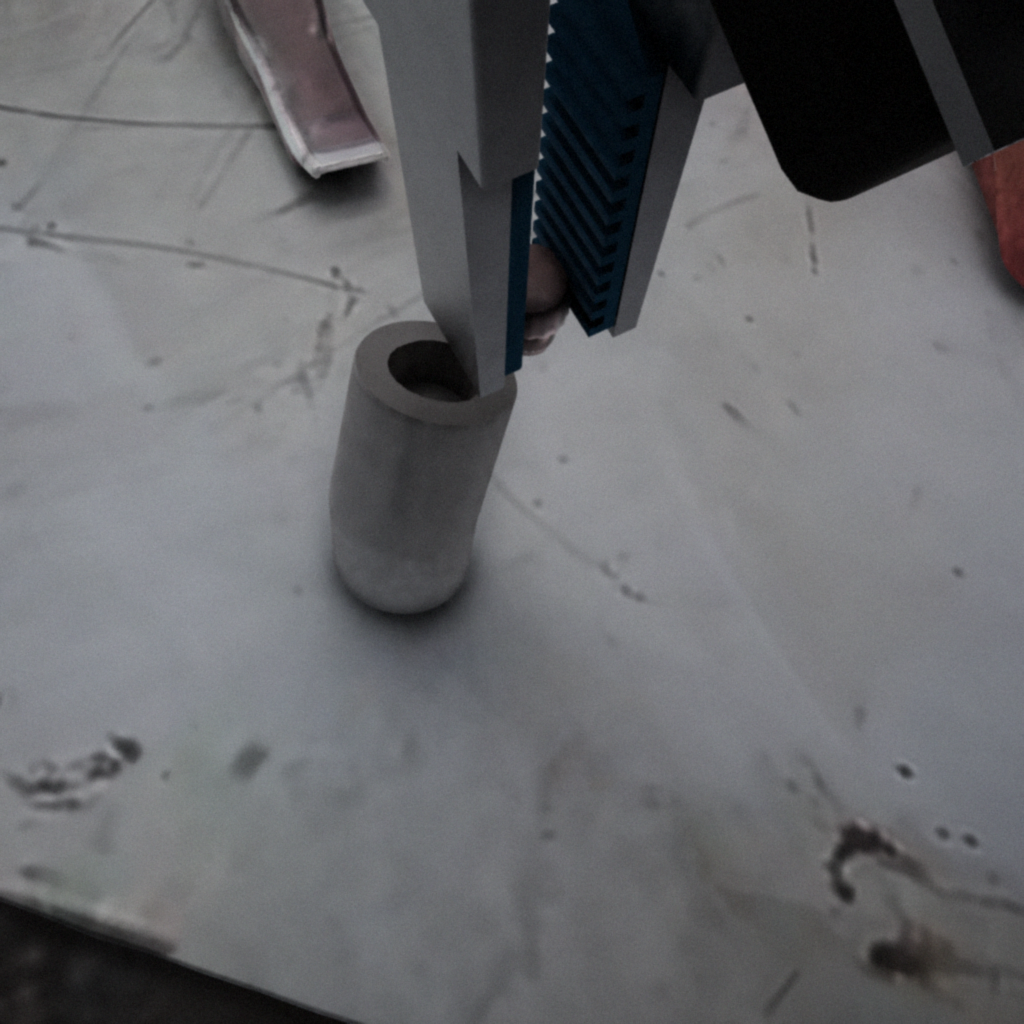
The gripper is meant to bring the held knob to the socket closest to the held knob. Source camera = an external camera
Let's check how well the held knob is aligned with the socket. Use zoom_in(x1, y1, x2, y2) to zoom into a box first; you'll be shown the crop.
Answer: zoom_in(230, 80, 650, 500)
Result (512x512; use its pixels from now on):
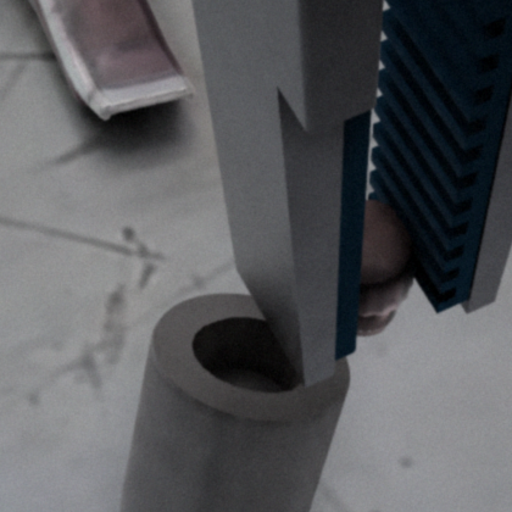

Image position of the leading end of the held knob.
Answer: (361, 310)

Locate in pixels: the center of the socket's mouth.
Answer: (252, 354)

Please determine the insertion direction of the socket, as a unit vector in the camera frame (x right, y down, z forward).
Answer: [-0.24, 0.70, 0.68]

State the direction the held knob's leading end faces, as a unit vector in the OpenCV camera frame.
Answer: [-0.03, 0.38, 0.92]

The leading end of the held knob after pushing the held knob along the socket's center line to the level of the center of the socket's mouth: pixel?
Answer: (338, 384)

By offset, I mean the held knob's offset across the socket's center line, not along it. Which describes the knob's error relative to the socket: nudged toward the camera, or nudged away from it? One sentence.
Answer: It's nudged toward the camera.

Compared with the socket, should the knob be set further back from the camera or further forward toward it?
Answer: Further back

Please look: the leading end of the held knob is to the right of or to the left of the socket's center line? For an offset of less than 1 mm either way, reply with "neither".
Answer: Right

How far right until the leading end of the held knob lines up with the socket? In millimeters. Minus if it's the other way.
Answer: -11.0

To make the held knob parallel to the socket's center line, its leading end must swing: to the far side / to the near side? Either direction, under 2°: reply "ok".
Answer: Near side

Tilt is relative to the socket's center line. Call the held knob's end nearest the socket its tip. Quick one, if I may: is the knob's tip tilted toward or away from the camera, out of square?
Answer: Away

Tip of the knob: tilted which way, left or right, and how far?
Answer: 7.6° to the right
